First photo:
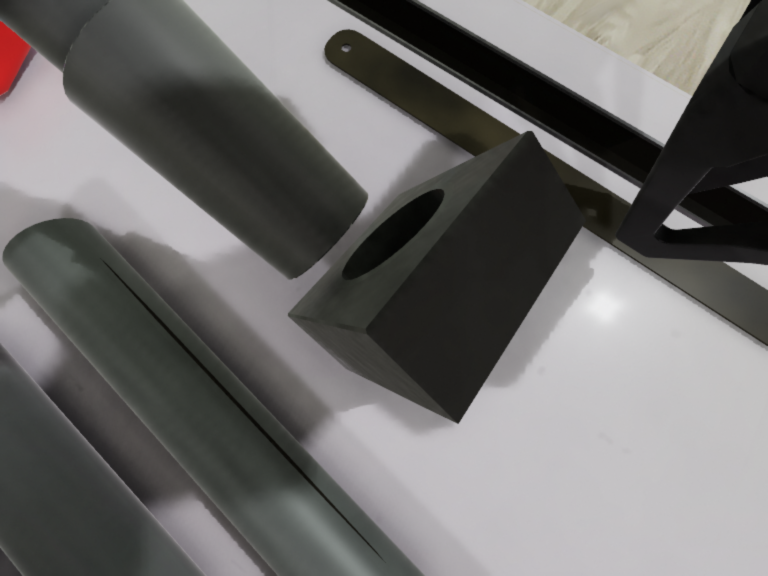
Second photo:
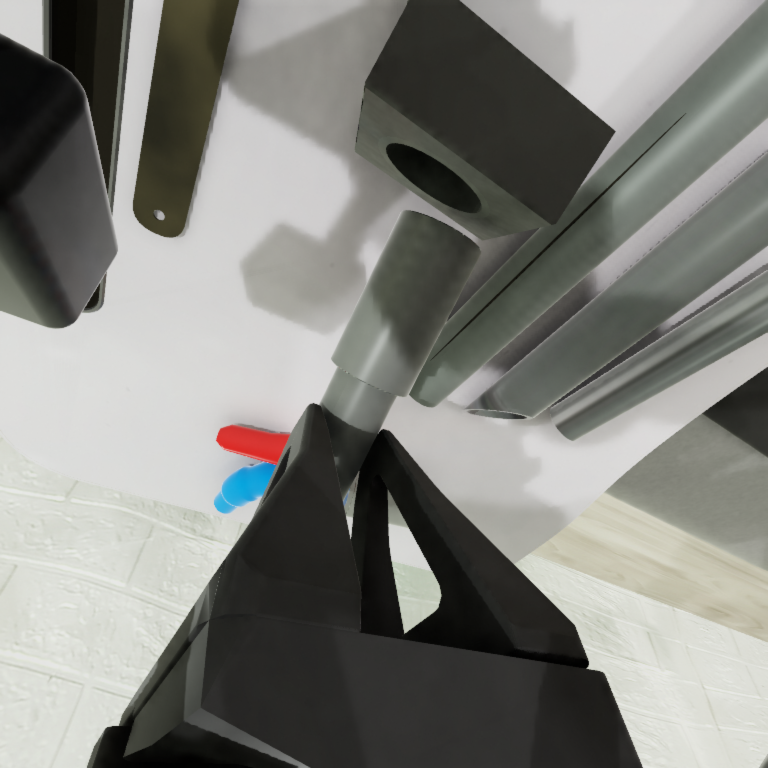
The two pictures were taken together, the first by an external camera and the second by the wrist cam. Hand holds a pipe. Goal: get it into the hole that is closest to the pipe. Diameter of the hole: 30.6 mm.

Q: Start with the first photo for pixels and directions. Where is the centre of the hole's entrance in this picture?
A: (390, 233)
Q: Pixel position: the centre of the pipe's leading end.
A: (327, 235)
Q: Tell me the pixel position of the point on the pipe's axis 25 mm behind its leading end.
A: (235, 151)
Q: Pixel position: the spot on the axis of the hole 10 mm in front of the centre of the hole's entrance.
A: (362, 200)
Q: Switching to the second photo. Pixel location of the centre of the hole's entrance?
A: (433, 180)
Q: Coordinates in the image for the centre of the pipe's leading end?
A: (441, 233)
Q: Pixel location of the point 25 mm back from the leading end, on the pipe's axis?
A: (402, 310)
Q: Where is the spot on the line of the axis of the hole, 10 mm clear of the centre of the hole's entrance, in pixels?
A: (414, 213)
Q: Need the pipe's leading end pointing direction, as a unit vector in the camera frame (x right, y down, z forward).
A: [0.45, -0.88, -0.15]
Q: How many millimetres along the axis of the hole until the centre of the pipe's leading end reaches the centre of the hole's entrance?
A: 9.3 mm
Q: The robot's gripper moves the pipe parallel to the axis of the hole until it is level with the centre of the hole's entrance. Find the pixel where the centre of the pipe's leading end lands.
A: (458, 204)
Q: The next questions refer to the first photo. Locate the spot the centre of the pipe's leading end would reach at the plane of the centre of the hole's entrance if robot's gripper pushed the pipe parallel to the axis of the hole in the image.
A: (354, 265)
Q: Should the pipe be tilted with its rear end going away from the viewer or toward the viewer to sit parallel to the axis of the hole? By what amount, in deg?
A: away, 3°
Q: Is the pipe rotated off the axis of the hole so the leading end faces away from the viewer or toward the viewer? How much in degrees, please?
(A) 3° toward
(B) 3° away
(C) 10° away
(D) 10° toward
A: B
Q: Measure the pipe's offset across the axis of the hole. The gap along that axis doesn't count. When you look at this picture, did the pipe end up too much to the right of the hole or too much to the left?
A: left
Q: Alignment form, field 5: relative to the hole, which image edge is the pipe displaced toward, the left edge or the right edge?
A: Left edge
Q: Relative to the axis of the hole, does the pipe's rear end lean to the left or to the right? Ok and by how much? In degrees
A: left, 4°
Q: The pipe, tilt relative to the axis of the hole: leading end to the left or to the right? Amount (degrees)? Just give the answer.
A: right, 4°
